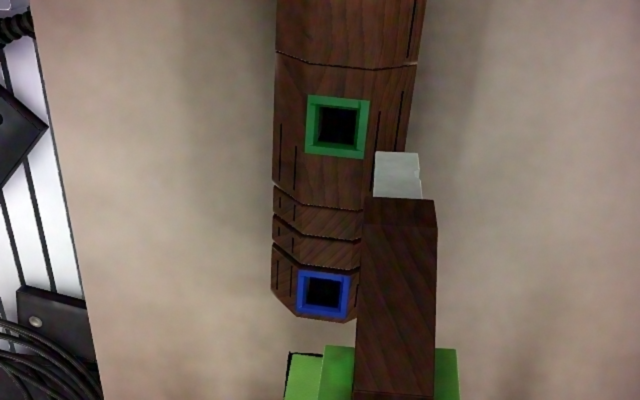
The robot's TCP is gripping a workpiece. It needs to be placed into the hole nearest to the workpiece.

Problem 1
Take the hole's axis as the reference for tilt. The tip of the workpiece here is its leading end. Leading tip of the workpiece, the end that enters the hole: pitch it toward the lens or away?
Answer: Away
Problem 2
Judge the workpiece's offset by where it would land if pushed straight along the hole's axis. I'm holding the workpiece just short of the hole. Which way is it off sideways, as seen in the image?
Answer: Right.
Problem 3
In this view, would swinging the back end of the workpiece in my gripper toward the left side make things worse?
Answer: No
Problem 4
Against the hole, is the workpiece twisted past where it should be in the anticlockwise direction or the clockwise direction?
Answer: anticlockwise
